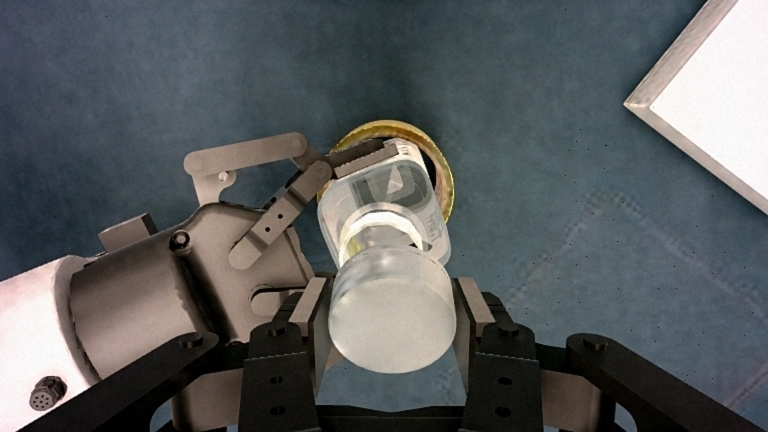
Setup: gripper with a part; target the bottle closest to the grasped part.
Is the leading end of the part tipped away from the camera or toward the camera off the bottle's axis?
toward

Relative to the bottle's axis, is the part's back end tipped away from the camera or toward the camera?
away

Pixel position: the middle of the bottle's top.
(381, 262)

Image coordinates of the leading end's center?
(392, 293)

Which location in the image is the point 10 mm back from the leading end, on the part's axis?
(392, 312)

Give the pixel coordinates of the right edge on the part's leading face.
(451, 296)

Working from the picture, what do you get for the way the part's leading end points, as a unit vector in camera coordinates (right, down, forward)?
[0.02, -0.48, 0.87]

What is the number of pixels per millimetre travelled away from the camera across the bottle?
2.3

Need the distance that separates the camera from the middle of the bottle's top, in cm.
18.8 cm

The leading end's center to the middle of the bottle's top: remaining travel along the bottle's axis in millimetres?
29.0 mm

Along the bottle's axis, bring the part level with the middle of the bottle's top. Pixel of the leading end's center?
(393, 262)
